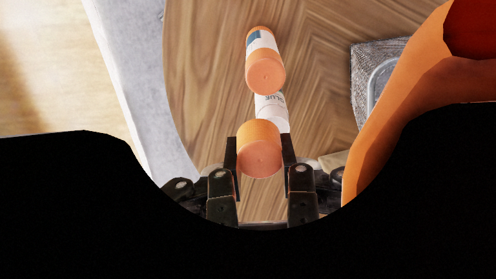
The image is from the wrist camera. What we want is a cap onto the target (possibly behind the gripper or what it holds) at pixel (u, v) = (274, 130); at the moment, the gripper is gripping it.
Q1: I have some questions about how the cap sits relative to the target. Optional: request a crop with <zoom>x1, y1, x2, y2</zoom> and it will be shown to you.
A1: <zoom>200, 20, 360, 180</zoom>
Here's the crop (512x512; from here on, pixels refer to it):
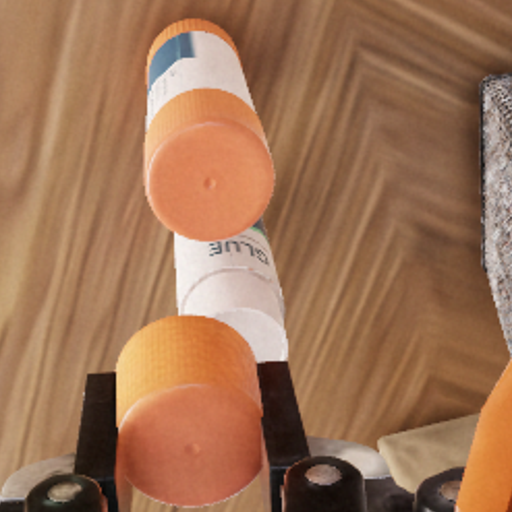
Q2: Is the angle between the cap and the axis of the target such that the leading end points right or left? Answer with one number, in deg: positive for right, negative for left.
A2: 0
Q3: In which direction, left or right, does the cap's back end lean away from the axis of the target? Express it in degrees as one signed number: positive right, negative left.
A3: 0
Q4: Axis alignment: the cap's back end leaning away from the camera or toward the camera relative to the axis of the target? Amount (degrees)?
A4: 1 degree away
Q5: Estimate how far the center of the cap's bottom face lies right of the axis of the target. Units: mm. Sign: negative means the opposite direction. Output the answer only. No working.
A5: -11.3
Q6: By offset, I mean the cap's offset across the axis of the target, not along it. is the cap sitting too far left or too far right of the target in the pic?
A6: too far left
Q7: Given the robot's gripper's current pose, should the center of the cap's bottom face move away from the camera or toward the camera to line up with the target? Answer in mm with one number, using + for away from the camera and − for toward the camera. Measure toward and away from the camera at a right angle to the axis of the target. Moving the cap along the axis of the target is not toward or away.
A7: 17.6
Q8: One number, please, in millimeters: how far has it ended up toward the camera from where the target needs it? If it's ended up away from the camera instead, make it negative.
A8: +17.6 mm
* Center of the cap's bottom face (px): [186, 376]
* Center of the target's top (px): [237, 352]
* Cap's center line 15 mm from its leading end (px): [189, 419]
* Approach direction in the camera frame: [0.00, -0.52, 0.86]
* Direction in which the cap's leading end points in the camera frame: [-0.01, -0.52, 0.85]
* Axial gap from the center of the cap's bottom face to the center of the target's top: 38.0 mm
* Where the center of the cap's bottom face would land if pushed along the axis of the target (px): [181, 291]
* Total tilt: 1 degree
